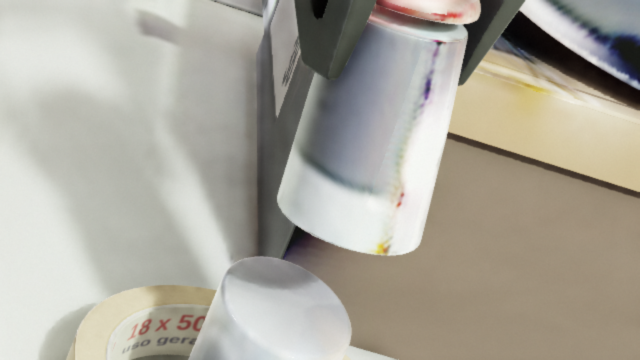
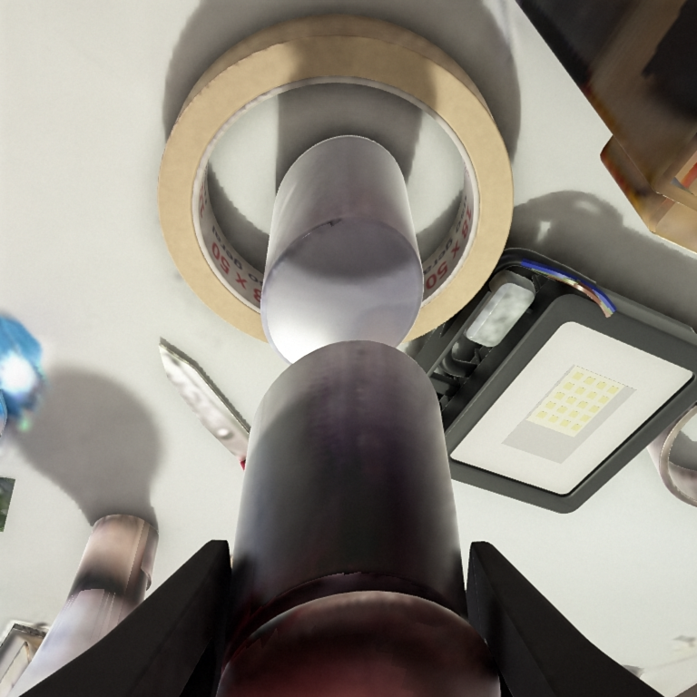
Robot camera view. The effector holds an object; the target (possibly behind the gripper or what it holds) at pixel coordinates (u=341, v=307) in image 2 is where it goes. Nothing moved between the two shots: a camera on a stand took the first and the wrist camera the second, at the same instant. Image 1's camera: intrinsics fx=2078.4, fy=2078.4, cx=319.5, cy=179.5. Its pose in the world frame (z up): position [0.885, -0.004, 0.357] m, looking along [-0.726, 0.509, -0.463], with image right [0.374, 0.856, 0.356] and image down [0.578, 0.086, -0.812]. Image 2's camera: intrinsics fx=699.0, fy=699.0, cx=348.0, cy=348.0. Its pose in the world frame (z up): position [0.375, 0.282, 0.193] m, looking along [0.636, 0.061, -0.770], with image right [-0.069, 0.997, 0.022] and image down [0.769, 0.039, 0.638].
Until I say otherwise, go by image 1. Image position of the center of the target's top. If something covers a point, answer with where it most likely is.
[288, 305]
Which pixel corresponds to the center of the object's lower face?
[348, 218]
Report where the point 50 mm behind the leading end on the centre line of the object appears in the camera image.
[395, 45]
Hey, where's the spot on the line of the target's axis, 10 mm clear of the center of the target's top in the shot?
[300, 277]
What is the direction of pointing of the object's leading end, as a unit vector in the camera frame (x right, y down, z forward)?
[-0.24, 0.92, 0.31]
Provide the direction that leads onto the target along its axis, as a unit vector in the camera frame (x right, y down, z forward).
[-0.36, 0.81, 0.46]
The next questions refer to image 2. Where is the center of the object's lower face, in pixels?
[343, 441]
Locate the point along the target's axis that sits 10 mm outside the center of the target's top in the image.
[341, 332]
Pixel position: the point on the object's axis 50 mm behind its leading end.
[344, 632]
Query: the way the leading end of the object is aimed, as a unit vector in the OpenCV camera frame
[-0.01, -0.45, 0.89]
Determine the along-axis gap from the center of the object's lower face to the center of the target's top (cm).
3.67 cm
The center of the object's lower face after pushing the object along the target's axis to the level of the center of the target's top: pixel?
[341, 334]
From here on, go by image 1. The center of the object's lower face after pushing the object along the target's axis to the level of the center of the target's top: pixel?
[300, 324]
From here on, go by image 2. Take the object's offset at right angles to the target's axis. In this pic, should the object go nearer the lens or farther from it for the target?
Nearer
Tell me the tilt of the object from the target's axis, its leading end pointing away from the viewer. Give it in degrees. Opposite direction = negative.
13
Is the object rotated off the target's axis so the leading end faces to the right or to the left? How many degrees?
Right, 1 degree
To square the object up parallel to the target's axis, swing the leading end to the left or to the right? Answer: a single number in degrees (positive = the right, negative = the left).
-1
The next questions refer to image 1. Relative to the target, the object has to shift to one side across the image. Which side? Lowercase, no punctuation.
left
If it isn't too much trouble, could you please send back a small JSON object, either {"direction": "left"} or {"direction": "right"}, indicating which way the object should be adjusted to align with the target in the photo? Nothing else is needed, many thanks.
{"direction": "left"}
